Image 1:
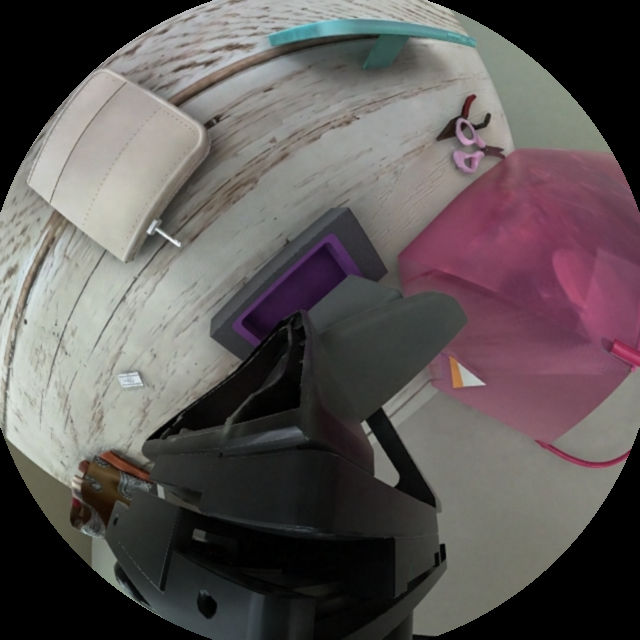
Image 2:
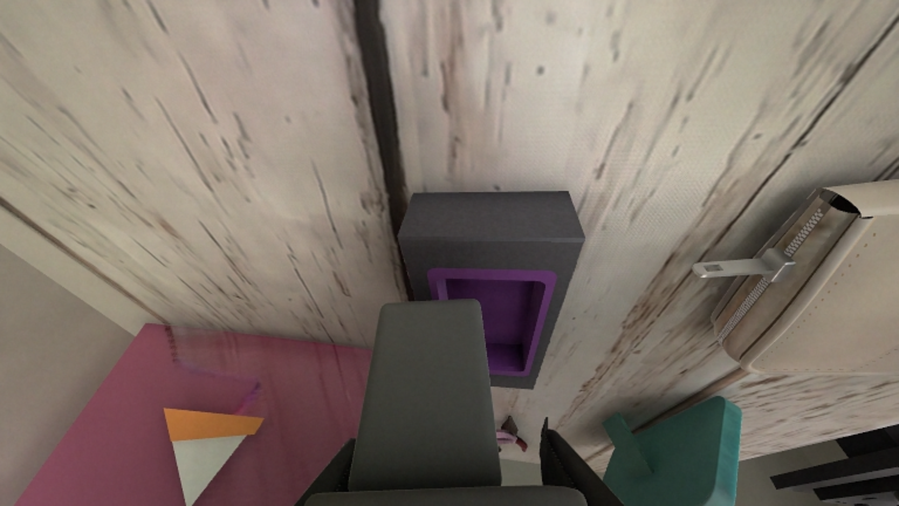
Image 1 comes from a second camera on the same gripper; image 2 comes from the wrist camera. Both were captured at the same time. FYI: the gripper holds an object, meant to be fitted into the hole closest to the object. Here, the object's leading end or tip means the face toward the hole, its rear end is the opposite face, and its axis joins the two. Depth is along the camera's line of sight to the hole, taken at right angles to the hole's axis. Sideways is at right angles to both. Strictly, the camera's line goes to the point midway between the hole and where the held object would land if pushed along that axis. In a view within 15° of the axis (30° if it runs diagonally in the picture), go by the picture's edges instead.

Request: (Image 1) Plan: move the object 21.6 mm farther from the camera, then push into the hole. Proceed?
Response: No. That move goes the wrong way. Tilt the object's rear end 7° farther from the camera, pivoting on its leading end. Shift the object 21.6 mm closer to the camera. Then slide it straight in.
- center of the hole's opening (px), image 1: (302,301)
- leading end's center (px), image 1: (325,326)
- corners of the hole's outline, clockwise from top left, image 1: (239,323), (328,240), (359,283), (280,357)
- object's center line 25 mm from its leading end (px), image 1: (340,342)
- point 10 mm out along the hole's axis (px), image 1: (307,307)
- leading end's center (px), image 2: (437,345)
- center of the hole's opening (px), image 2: (488,334)
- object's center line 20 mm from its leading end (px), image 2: (437,394)
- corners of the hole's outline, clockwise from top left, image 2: (435,278), (547,281), (524,372), (451,367)
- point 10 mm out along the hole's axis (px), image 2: (487,355)
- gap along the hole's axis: 6.7 mm
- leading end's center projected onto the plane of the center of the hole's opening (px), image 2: (439,331)
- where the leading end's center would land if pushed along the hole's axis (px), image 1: (322,322)
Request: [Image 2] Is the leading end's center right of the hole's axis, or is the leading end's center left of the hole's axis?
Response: left
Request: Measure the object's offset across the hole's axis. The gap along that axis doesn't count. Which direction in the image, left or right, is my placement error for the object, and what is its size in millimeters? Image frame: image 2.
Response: Left, 21.5 mm
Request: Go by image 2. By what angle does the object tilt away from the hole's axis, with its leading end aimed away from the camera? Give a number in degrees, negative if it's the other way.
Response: 0
